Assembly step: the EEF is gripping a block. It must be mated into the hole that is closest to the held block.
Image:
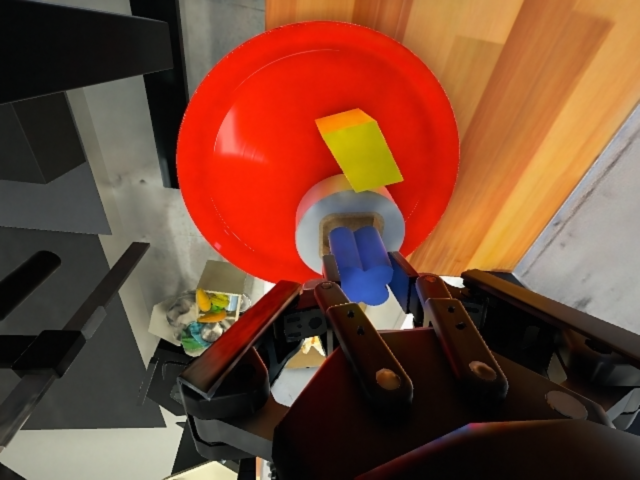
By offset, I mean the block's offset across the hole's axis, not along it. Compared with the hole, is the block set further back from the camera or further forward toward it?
Further back
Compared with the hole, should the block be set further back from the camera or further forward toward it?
Further forward
